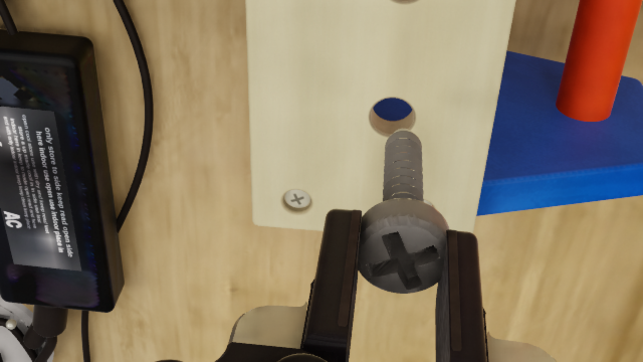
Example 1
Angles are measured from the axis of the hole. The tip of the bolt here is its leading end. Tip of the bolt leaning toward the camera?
No
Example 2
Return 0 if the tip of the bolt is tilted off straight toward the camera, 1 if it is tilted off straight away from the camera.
1
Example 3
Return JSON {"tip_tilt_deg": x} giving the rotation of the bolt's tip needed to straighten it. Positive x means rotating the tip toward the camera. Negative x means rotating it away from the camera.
{"tip_tilt_deg": 3}
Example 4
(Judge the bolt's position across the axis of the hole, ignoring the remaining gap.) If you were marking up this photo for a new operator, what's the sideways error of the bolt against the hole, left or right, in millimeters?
Right, 3.1 mm
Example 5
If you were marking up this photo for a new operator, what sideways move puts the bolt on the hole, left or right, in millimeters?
Left, 3.1 mm
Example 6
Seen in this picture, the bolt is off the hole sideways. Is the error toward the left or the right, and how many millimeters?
Toward the right, 3.1 mm
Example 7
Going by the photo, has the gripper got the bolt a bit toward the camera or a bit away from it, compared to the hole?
A bit toward the camera, 6.5 mm.
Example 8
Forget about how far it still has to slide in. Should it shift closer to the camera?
No
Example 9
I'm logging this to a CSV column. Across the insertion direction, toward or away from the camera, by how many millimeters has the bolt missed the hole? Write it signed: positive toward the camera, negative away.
6.5
